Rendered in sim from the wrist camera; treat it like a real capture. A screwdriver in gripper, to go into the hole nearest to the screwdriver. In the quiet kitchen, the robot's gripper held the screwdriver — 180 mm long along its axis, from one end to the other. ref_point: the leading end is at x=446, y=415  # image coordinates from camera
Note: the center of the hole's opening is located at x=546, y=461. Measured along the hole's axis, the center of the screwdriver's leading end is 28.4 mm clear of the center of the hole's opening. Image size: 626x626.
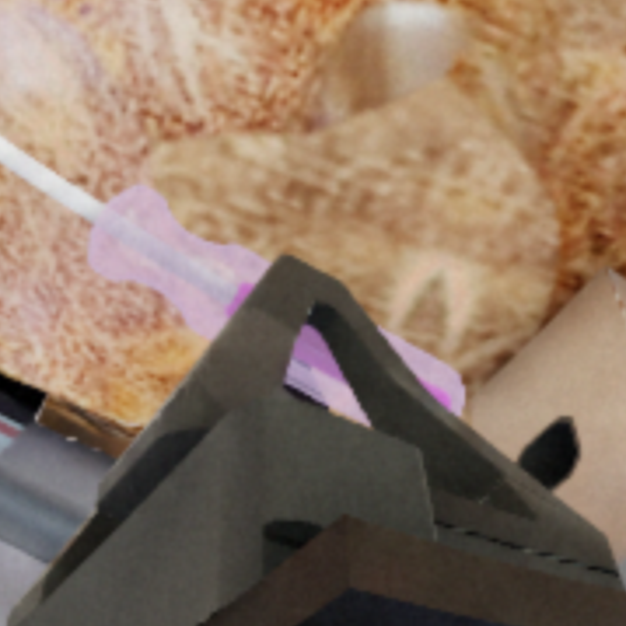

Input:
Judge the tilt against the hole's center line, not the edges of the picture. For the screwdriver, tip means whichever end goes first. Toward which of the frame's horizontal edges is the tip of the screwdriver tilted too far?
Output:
Toward the top edge
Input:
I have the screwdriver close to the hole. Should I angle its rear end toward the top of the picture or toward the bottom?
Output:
Top
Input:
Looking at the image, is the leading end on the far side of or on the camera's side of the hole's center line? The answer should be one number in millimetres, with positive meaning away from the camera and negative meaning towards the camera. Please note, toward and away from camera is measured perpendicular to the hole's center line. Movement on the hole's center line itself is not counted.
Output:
-1.4
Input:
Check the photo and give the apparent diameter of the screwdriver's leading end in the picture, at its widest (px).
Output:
73
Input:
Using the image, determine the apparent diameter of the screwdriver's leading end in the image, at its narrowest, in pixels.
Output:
34
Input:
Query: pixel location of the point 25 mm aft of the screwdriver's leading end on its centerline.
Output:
x=346, y=362
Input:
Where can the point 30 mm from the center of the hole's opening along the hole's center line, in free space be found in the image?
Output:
x=442, y=403
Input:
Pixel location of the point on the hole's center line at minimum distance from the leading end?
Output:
x=448, y=406
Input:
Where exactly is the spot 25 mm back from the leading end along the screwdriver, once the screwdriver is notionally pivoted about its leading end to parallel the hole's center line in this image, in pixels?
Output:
x=348, y=358
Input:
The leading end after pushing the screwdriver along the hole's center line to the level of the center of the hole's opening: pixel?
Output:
x=545, y=469
